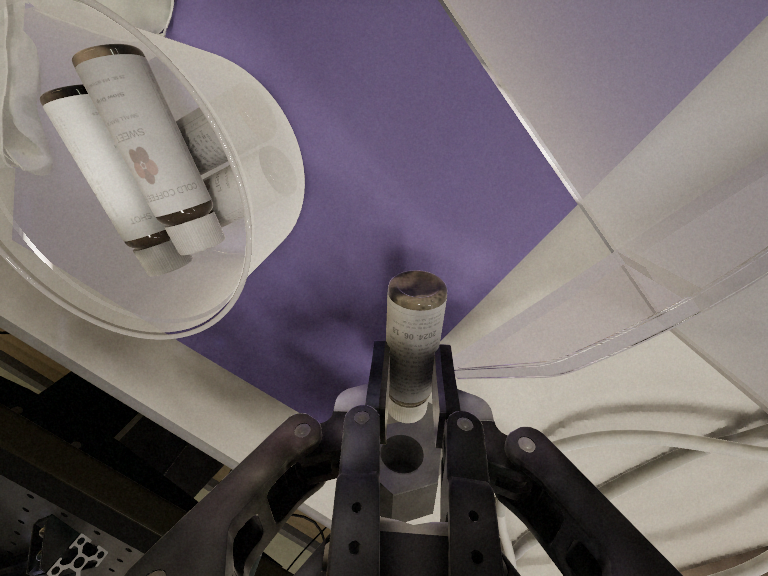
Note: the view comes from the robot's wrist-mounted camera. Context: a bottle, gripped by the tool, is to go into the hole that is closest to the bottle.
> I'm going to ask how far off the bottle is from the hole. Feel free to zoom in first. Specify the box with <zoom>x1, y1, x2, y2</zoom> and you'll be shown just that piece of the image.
<zoom>270, 250, 590, 570</zoom>
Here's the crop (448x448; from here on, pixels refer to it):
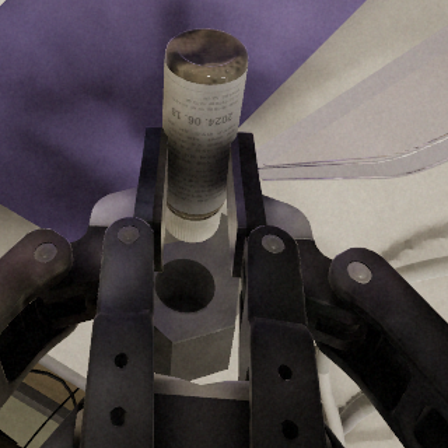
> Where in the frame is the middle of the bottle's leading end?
[191, 218]
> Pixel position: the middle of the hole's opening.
[184, 284]
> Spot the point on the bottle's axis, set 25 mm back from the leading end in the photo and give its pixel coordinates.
[195, 173]
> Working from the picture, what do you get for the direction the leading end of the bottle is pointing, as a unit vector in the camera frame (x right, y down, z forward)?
[-0.02, 0.82, 0.58]
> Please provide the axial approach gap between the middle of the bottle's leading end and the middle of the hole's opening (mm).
36.9
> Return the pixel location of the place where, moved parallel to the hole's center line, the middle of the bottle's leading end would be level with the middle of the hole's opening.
[185, 283]
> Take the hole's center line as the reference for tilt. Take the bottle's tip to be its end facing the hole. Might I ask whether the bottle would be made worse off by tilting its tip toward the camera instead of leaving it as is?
No
